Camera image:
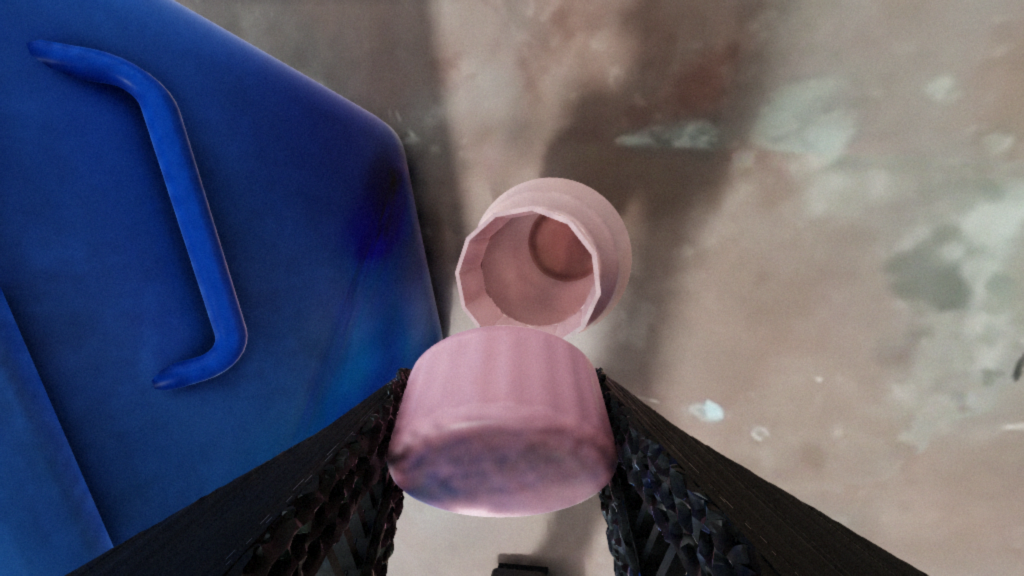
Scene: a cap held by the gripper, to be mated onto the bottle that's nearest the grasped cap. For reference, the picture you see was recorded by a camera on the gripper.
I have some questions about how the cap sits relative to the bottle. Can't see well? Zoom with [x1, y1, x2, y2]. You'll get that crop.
[320, 166, 730, 576]
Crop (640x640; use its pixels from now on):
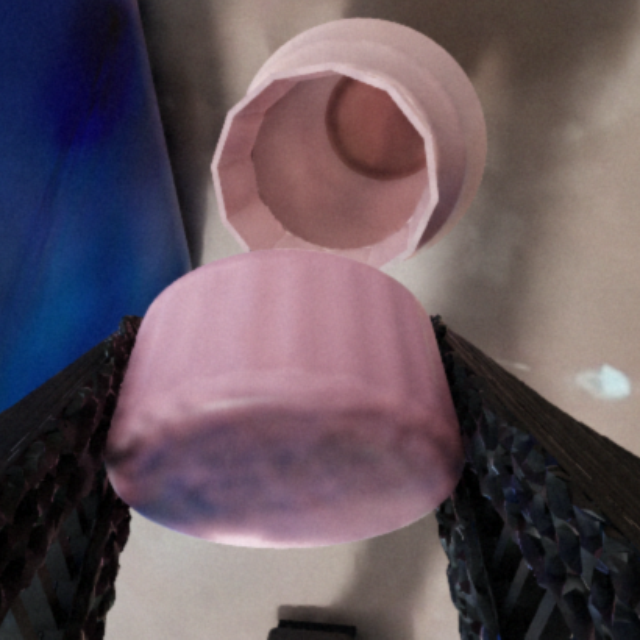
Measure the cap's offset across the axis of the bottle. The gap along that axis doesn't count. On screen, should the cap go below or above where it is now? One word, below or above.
above
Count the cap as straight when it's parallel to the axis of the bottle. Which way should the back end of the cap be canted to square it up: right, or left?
It should be canted left.
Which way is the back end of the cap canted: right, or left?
It's canted right.
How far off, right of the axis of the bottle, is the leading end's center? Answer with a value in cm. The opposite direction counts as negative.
-0.26
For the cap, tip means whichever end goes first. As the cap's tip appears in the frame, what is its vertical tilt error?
Tip tilted up
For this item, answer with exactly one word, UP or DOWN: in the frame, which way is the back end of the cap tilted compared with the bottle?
DOWN
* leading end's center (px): (287, 342)
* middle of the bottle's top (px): (319, 182)
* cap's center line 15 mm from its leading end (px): (286, 421)
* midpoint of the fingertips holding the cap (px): (287, 343)
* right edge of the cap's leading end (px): (427, 332)
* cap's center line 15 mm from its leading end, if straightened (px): (262, 389)
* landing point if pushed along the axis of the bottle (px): (306, 307)
